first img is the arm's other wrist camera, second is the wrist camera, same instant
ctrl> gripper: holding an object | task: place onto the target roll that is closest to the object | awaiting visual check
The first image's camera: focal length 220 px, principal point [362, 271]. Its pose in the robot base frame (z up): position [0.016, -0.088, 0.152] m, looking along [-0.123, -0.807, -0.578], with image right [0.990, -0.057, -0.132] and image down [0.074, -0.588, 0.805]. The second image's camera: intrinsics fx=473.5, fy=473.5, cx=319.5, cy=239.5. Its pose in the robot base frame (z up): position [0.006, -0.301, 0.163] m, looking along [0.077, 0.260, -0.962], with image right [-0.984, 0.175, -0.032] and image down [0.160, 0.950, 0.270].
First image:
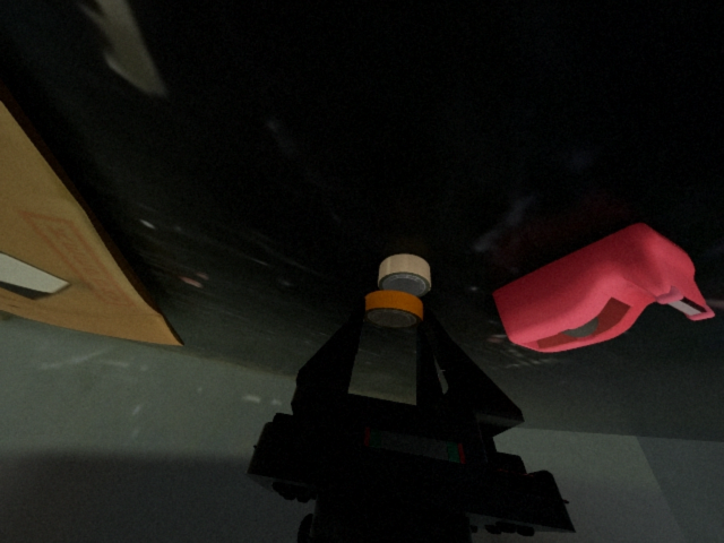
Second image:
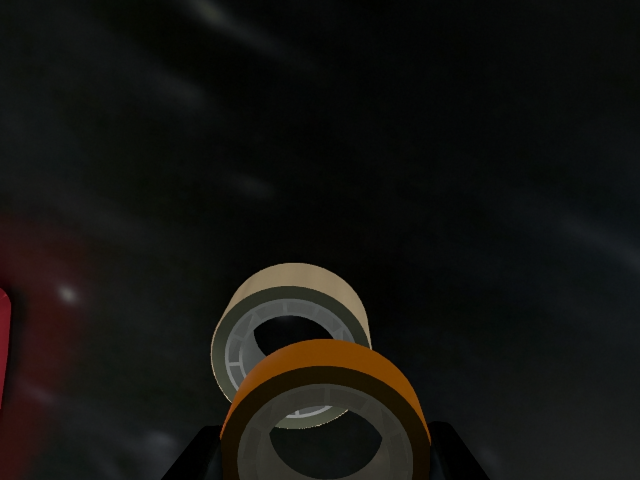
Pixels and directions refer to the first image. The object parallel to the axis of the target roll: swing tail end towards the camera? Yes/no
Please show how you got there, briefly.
If it were straight, the object would be seen about 62° from end-on
It's seen about 66° from end-on
Its tail end leans 66 - 62 = 4° away from the camera, so its leading end points towards the camera
Answer: yes
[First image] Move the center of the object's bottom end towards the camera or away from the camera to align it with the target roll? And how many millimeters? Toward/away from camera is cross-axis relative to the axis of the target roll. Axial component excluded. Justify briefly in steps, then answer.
The first image: leading end at [392, 303], target roll at [403, 286]
The second image: leading end at [325, 428], target roll at [291, 360]
Let g be the gap along the axis, d the offset away from the first image's camera, and s the offset to the right in the first image
s ≈ -7.9 mm
In the first image it looks 12.4 mm out along the axis: 0.84 g + 0.54 d + 0.01 s = 12.4
In the second image it looks 13.1 mm out along the axis: 0.51 g - 0.79 d + 0.34 s = 13.1
Solving: g = 19.6 mm, d = -7.3 mm
Answer: away, 7.3 mm
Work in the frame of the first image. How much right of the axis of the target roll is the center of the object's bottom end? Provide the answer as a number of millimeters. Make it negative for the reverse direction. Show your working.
Leading end at [392, 303], target roll at [403, 286]
Gap along the axis ≈ 19.6 mm
Pushed straight on, it lands at [393, 281]
Its miss has a component of 10.0 px left
Scale that way ≈ 1.27 px/mm
Offset = 10.0 / 1.27 = 7.9 mm
Answer: -7.9
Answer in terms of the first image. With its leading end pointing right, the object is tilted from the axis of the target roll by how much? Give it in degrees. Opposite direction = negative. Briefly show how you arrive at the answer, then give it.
Leading end at [392, 303]
10 mm back along its center line: [391, 316]
If it were straight, that would be at [391, 315]
The difference has a component of 0.3 px left
At about 1.41 px/mm, that's 0.3 / 1.41 = 0.2 mm
Its tail end leans asin(0.2 / 10) = 1° that way, so its leading end points right
Answer: +1
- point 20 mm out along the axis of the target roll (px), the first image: [403, 308]
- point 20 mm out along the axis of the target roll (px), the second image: [282, 407]
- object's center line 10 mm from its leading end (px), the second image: [325, 457]
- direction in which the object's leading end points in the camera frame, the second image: [0.03, -0.19, 0.98]
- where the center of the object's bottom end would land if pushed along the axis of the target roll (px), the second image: [327, 379]
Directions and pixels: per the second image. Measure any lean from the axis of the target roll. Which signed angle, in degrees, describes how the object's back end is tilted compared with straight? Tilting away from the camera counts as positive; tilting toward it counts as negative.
-5°
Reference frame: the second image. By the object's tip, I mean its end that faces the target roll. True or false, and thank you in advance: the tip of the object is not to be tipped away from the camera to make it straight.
True
